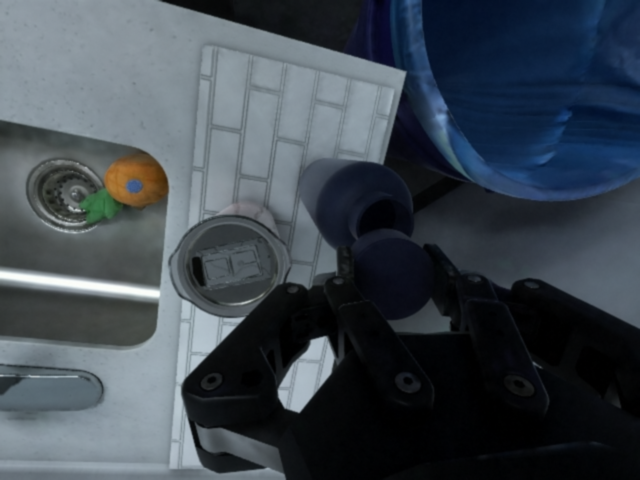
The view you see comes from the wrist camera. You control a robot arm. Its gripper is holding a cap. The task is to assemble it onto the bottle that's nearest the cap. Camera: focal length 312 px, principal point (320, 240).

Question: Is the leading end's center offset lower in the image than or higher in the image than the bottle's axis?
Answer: lower

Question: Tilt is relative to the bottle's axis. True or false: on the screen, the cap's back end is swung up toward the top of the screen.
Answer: True
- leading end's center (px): (382, 264)
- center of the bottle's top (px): (385, 226)
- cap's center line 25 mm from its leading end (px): (391, 279)
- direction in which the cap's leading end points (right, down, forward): [0.03, -0.21, 0.98]
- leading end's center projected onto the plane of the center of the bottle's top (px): (375, 256)
